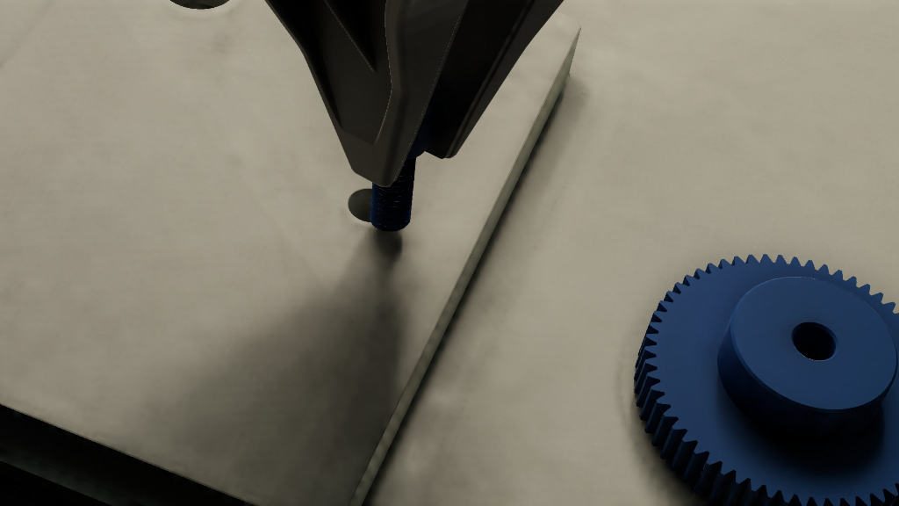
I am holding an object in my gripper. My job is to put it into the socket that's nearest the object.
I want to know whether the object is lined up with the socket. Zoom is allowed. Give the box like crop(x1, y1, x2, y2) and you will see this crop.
crop(320, 170, 460, 310)
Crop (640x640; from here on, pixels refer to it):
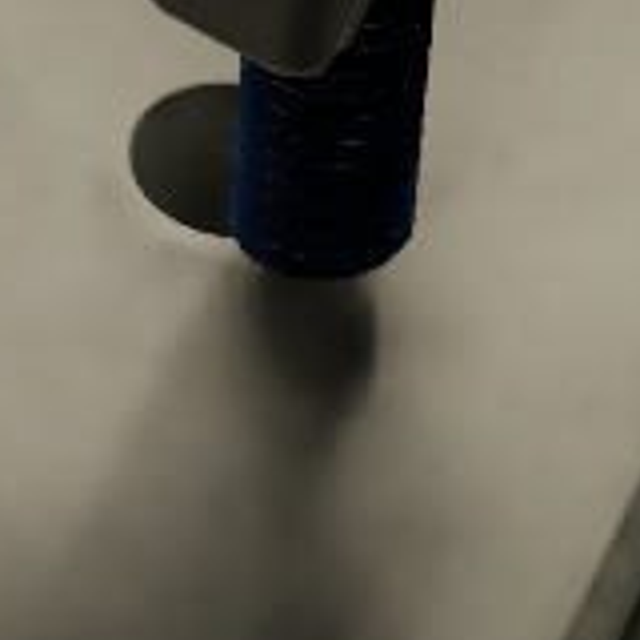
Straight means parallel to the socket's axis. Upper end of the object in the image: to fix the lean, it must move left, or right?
right
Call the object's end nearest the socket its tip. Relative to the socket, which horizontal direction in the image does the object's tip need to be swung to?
Left
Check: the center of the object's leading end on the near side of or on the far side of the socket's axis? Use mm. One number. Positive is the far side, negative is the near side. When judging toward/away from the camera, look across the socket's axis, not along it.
-6
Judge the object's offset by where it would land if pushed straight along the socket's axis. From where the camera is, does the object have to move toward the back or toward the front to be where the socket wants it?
back
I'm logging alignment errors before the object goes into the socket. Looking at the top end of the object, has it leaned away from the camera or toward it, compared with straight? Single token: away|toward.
away
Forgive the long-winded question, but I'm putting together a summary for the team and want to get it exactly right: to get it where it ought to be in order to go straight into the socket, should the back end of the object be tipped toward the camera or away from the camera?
Toward
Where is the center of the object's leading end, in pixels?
[321, 222]
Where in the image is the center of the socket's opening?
[231, 159]
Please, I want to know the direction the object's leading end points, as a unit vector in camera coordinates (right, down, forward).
[-0.08, 0.73, 0.68]
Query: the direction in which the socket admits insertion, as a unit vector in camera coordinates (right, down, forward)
[-0.14, 0.65, 0.75]
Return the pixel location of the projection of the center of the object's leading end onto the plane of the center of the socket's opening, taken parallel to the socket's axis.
[312, 270]
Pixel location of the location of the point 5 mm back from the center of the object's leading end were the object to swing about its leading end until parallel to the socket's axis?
[334, 145]
